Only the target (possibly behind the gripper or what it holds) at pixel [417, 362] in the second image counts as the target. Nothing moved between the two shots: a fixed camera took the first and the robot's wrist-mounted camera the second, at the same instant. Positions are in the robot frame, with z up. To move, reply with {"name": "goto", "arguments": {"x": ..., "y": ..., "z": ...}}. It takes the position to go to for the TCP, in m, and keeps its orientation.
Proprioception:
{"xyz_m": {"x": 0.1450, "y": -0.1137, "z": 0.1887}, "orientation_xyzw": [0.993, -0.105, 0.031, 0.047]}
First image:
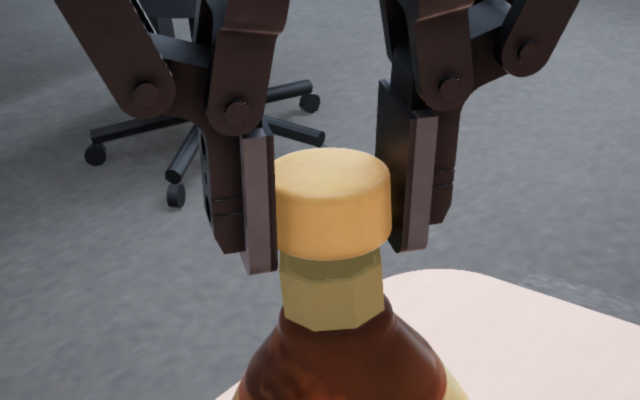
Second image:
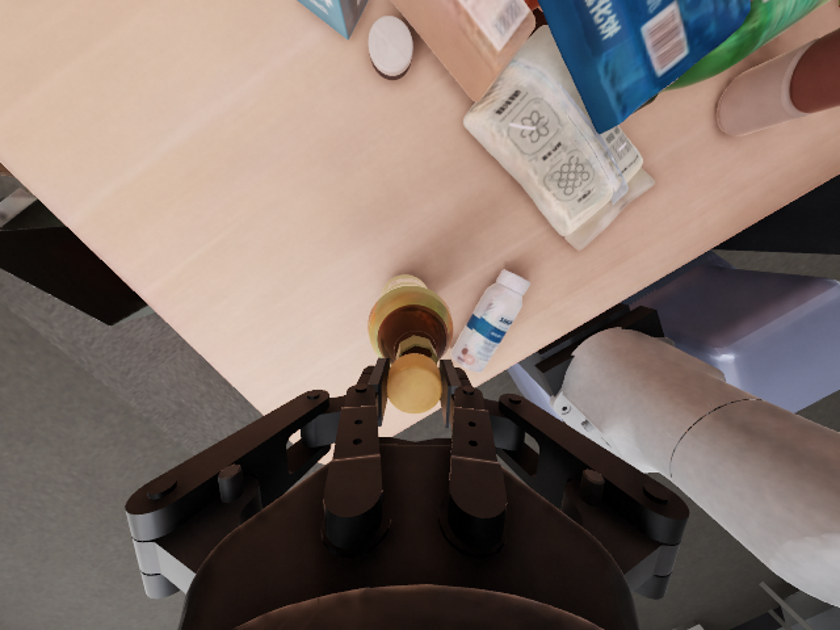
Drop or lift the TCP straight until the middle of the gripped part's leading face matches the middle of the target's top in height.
{"name": "goto", "arguments": {"x": 0.1450, "y": -0.1137, "z": 0.1864}}

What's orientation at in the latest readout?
[0.993, -0.105, 0.031, 0.047]
